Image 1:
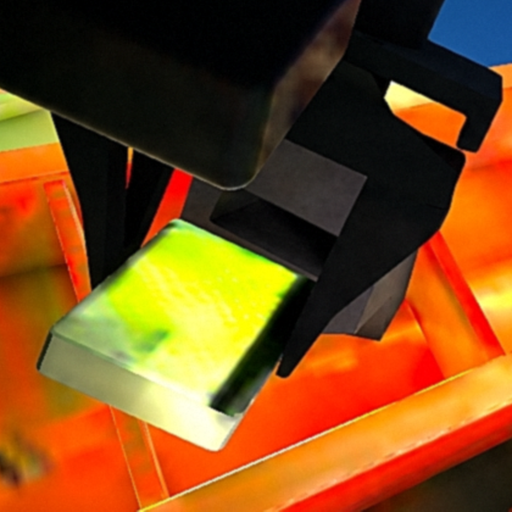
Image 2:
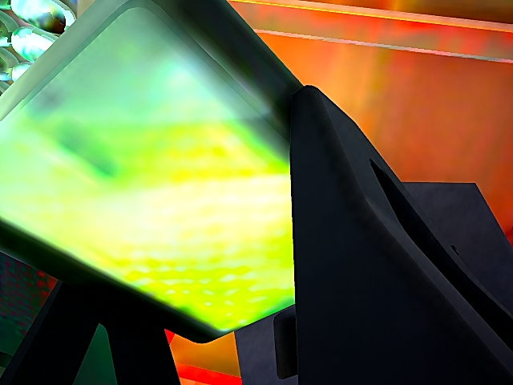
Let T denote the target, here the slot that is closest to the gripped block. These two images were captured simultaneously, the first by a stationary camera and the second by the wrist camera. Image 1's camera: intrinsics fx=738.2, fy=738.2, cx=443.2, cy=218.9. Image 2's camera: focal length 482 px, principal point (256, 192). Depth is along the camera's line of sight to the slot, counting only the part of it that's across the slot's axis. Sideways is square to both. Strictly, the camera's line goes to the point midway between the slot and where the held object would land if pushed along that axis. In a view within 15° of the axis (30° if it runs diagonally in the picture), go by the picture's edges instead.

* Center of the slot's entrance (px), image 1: (280, 233)
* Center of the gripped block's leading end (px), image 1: (240, 267)
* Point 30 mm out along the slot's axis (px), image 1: (240, 254)
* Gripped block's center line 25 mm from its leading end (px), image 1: (204, 309)
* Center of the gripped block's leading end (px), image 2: (294, 271)
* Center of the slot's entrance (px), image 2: (363, 314)
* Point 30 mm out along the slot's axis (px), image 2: (319, 278)
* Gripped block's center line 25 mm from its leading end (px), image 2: (217, 214)
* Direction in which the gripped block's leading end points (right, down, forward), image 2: [0.63, 0.52, 0.58]
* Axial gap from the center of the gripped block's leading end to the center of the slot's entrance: 34.5 mm
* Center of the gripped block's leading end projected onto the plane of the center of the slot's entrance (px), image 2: (350, 312)
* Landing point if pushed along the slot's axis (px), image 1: (287, 241)
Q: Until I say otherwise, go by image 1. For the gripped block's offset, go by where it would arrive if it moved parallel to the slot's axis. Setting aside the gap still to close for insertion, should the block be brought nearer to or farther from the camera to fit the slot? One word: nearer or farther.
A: farther
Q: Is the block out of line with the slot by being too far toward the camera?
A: Yes
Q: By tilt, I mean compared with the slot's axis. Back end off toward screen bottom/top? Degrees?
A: Toward screen bottom, 13°
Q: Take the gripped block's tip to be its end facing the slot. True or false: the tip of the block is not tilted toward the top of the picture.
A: False
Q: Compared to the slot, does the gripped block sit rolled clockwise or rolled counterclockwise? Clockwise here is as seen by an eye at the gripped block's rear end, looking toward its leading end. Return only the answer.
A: Clockwise
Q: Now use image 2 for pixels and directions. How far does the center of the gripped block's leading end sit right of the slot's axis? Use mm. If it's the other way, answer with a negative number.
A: -3.8
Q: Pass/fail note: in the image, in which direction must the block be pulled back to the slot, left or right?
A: Right
